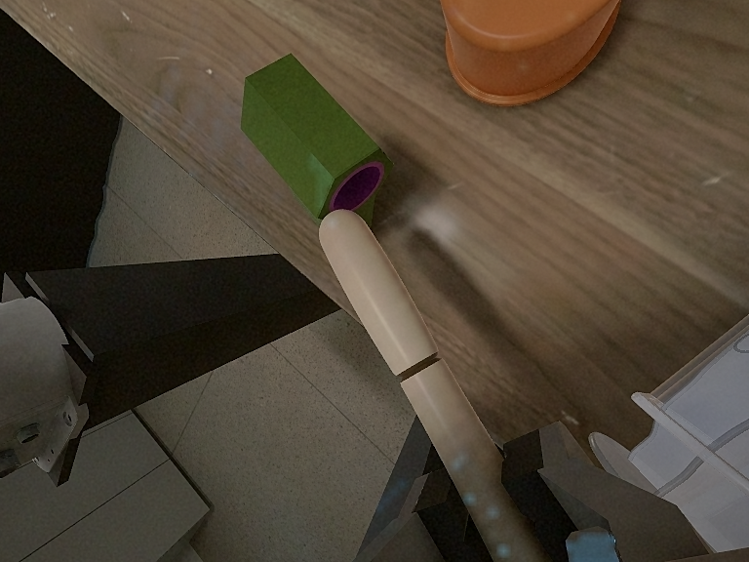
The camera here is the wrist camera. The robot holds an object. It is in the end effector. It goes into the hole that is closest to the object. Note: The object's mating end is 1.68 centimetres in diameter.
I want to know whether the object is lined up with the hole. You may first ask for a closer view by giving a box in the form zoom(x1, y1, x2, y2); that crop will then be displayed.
zoom(210, 140, 470, 400)
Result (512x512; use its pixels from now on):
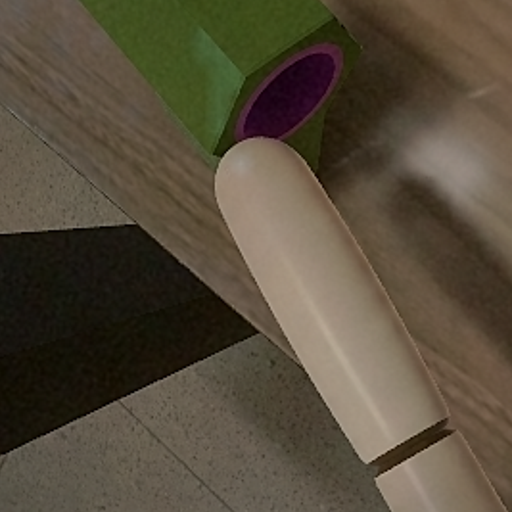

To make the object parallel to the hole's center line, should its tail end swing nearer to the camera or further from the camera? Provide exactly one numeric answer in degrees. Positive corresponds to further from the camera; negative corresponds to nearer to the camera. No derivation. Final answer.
12

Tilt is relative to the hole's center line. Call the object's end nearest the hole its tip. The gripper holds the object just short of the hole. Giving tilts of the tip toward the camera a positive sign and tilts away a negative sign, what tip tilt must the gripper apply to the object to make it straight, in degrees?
+12°

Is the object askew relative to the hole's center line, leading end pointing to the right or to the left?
right
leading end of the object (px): (243, 151)
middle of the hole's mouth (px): (290, 100)
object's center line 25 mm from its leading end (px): (310, 269)
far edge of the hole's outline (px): (302, 119)
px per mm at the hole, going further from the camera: 2.5
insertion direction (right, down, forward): [-0.64, -0.75, 0.15]
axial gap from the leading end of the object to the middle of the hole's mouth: 1.9 mm
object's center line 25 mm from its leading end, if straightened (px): (336, 260)
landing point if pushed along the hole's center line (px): (236, 143)
